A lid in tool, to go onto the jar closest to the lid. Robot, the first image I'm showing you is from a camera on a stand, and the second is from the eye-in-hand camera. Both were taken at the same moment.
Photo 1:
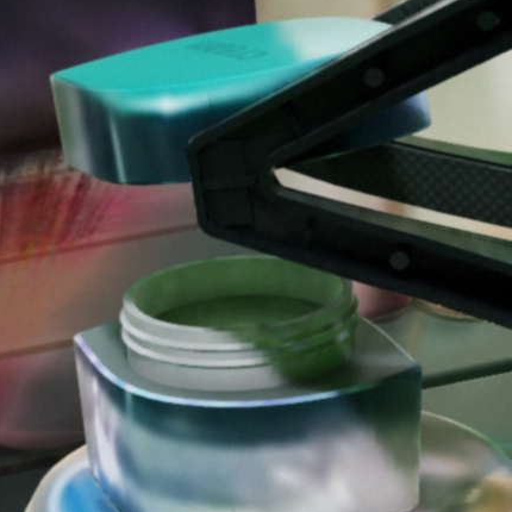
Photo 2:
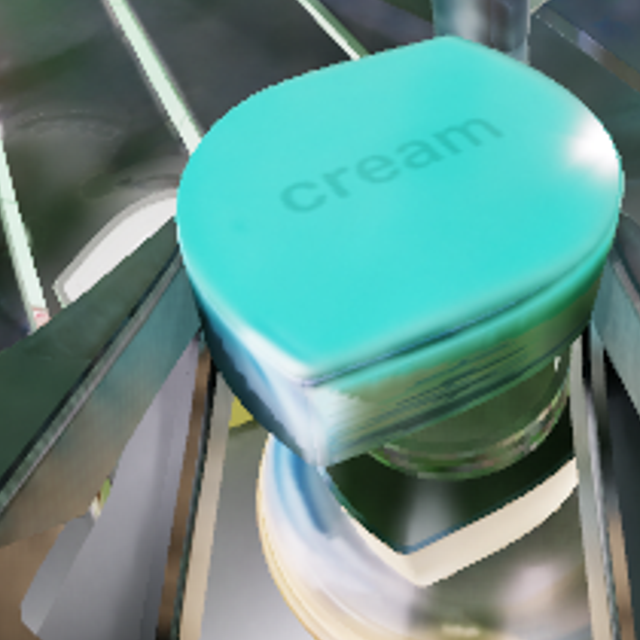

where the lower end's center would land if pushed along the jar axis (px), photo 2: (420, 362)
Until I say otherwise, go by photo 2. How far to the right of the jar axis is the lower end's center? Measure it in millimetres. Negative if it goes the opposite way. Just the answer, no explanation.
-4
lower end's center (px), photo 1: (243, 146)
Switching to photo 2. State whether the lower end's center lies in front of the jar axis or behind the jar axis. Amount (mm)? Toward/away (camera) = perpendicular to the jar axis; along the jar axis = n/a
3 mm in front
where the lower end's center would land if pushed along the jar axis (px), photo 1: (253, 300)
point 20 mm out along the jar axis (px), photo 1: (229, 168)
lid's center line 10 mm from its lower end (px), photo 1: (231, 81)
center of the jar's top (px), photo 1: (237, 291)
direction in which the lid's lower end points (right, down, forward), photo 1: [0.19, 0.96, 0.20]
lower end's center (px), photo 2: (401, 259)
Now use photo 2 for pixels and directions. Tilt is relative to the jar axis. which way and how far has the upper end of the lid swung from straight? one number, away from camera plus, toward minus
+7°
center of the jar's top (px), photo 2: (446, 342)
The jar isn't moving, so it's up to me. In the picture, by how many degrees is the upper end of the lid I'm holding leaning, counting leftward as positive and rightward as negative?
-6°
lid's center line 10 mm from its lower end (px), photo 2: (399, 196)
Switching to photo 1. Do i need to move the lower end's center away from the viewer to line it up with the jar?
yes
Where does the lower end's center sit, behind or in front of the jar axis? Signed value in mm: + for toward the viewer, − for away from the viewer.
+4
